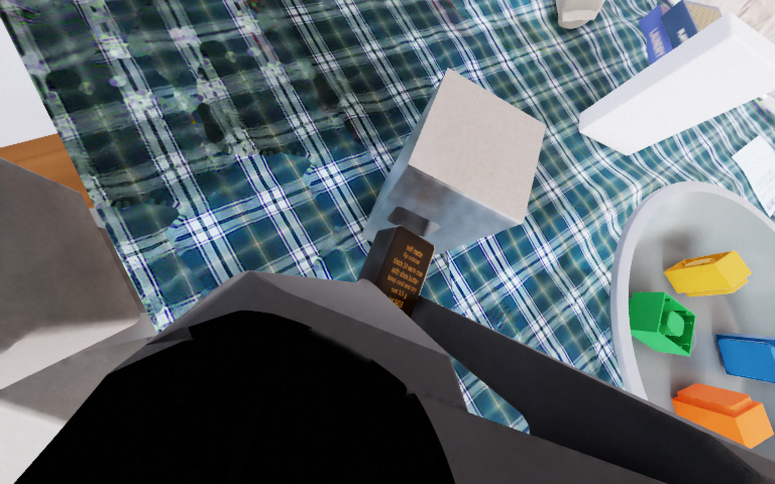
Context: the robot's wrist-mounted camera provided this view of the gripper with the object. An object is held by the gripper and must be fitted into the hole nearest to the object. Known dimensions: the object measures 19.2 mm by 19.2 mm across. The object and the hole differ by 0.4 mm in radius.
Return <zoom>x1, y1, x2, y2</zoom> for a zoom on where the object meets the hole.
<zoom>330, 180, 470, 320</zoom>
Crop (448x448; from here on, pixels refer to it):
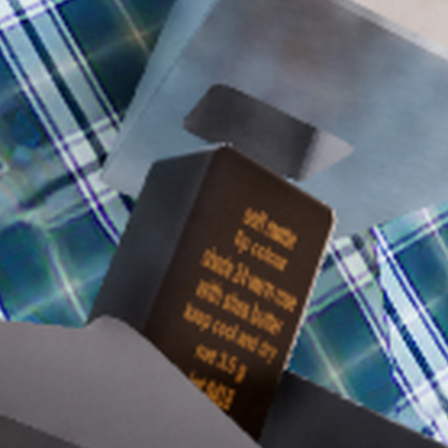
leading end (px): (244, 180)
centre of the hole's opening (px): (261, 137)
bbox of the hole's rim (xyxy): [177, 79, 359, 184]
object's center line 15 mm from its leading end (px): (203, 288)
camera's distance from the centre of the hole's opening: 11.1 cm
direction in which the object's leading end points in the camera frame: [0.36, -0.89, 0.27]
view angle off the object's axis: 72°
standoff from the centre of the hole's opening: 7.9 mm
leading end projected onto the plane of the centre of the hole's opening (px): (264, 126)
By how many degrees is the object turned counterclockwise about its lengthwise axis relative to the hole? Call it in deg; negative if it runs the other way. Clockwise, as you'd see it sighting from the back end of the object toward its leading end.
-17
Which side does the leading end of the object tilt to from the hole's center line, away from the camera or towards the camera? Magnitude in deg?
1° towards
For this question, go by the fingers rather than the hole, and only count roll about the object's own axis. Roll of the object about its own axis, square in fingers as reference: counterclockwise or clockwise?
clockwise
